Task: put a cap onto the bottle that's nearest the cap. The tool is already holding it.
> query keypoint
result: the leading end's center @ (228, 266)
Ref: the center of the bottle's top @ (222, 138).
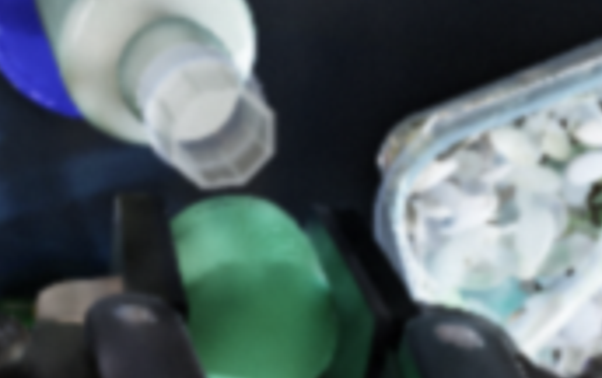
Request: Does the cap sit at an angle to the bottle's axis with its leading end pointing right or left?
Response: Right
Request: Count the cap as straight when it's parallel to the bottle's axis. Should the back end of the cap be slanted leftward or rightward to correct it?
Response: It should be slanted rightward.
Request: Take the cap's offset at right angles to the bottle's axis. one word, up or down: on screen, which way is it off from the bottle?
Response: down
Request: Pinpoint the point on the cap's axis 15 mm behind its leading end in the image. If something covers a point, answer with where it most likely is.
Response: (244, 315)
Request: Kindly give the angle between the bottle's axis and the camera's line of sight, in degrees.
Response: 24
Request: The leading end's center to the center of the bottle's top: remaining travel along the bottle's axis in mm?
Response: 36.1 mm
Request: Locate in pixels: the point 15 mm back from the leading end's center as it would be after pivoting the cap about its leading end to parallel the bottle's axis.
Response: (254, 312)
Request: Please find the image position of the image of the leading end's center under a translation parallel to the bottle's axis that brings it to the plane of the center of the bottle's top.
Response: (181, 183)
